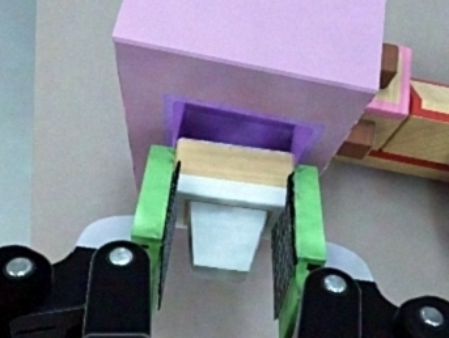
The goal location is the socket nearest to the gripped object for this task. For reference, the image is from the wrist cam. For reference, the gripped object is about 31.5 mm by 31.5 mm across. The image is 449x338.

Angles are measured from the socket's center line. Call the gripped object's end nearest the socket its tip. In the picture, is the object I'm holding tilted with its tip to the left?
Yes
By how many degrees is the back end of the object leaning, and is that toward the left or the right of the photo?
4°, toward the right.
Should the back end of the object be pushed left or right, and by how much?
Left, 4°
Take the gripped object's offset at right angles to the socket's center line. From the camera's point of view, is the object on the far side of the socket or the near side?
The far side
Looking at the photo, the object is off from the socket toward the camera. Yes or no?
No
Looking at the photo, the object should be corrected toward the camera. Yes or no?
Yes
